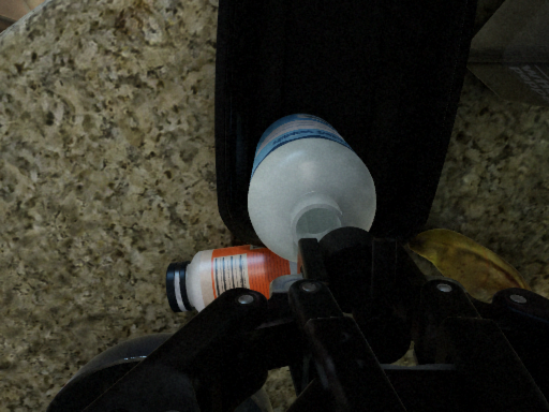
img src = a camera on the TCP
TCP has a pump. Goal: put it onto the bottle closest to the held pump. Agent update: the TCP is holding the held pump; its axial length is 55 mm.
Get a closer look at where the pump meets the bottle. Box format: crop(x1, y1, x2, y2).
crop(240, 170, 480, 410)
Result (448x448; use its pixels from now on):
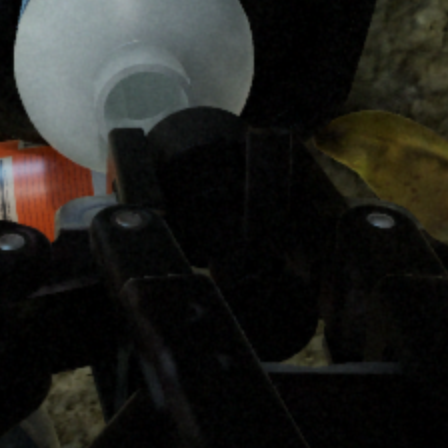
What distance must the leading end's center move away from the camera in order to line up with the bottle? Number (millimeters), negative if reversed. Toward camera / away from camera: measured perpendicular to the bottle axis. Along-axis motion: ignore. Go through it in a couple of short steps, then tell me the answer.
Leading end at [199, 166], bottle at [146, 112]
Gap along the axis ≈ 19.1 mm
Pushed straight on, it lands at [186, 130]
Its miss has a component of 30.1 px away from the camera
Scale that way ≈ 3.92 px/mm
Offset = 30.1 / 3.92 = 7.7 mm
Answer: -7.7
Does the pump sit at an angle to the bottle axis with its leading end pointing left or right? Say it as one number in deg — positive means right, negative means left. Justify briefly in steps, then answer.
Leading end at [199, 166]
50 mm back along its center line: [257, 303]
If it were straight, that would be at [254, 307]
The difference has a component of 4.8 px right
At about 6.58 px/mm, that's 4.8 / 6.58 = 0.7 mm
Its back end leans asin(0.7 / 50) = 1° that way, so its leading end points left
Answer: -1
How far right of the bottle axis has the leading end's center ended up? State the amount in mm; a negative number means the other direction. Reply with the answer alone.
7.4
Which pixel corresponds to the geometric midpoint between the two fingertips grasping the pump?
[198, 167]
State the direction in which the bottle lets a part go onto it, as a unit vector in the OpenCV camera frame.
[-0.01, -0.32, 0.95]
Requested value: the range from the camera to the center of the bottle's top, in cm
18.8 cm
